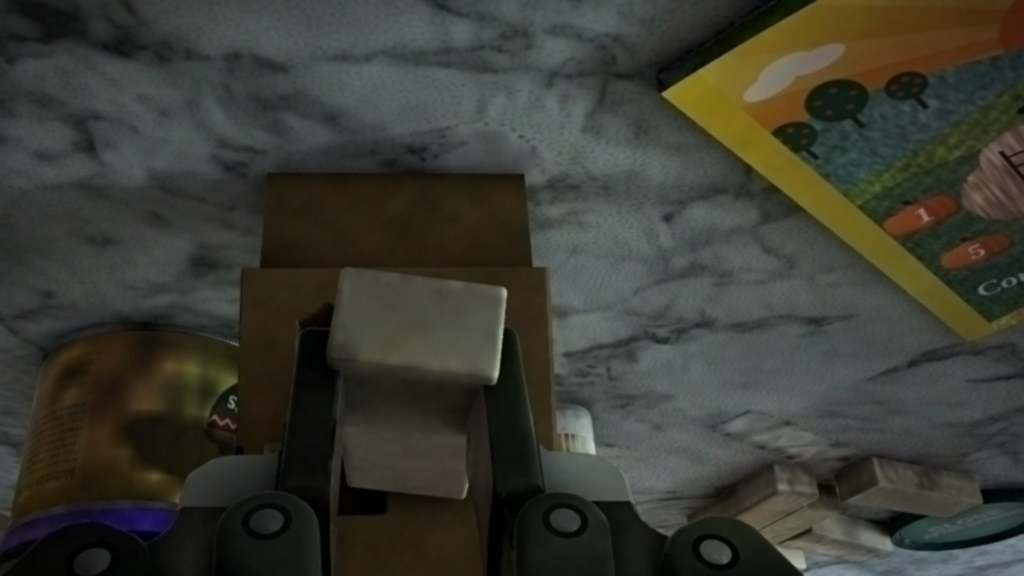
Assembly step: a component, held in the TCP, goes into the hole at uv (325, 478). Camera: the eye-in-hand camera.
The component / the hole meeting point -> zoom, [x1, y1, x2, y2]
[170, 156, 590, 576]
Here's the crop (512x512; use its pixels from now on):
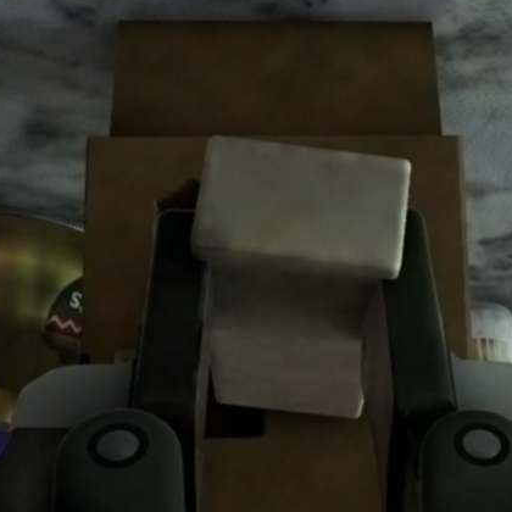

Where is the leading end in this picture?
[293, 371]

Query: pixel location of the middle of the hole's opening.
[189, 393]

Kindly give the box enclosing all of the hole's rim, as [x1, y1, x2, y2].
[112, 346, 264, 441]

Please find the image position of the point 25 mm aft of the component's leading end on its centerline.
[295, 327]

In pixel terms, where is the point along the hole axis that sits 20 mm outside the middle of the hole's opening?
[180, 385]

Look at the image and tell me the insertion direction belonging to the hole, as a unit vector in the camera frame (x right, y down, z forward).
[-0.11, 0.25, 0.96]

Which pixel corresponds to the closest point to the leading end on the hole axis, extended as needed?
[188, 392]

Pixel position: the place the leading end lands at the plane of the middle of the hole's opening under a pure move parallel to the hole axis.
[293, 372]

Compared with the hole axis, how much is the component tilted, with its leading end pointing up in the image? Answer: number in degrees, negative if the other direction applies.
-11

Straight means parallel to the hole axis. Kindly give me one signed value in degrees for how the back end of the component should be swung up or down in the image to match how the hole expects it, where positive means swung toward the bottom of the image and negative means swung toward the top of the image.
+11°

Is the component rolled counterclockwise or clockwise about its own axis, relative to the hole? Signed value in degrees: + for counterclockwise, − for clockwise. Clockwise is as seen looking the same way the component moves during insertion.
-8

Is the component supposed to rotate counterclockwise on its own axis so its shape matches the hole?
Yes

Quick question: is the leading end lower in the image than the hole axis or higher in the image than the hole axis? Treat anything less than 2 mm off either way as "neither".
Higher

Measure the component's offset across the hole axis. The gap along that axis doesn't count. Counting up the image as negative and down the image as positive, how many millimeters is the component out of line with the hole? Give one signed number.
-3.8 mm

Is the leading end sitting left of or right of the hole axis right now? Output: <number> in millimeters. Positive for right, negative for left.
17.9

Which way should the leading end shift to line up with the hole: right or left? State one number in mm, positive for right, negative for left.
-17.9

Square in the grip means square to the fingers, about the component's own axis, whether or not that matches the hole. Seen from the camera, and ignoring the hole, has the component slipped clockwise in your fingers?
Yes

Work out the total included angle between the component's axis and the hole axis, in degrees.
11
